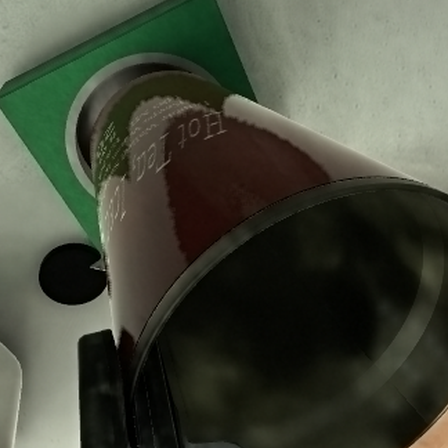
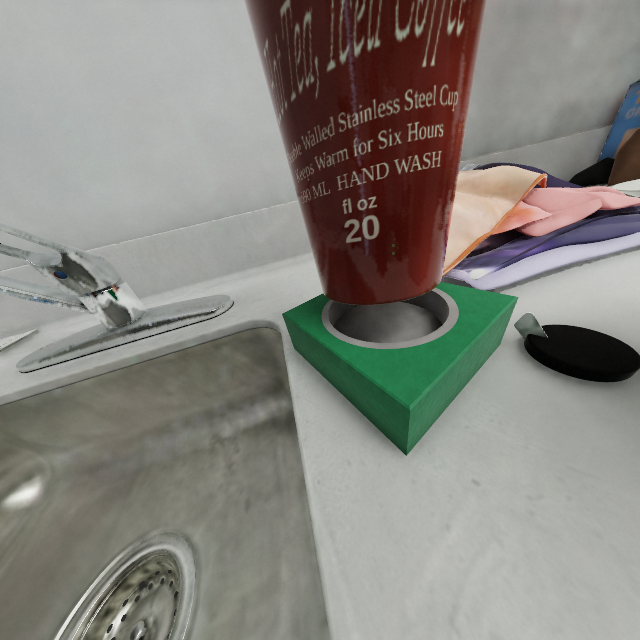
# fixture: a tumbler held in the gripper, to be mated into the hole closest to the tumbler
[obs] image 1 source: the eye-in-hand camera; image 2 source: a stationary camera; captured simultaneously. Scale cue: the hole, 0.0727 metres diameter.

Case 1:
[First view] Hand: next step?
Tilt the tumbler's tail end 5.1 degrees to the left and 3.0 degrees toward the viewer, pivoting on its leading end. Shift the tumbler 5 mm to the left. Then guide it straight in.
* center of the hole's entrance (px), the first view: (154, 140)
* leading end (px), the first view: (167, 147)
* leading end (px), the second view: (376, 283)
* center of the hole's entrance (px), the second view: (382, 306)
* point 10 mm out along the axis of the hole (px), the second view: (382, 292)
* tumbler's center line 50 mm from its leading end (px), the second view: (370, 190)
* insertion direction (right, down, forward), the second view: [0.20, 0.82, 0.53]
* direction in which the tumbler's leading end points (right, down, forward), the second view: [0.19, 0.88, 0.44]
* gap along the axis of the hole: 15 mm
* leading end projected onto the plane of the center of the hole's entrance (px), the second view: (377, 303)
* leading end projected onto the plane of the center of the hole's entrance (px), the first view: (163, 137)

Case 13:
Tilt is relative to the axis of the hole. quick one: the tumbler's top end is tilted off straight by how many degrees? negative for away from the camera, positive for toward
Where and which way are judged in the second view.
-5.8°
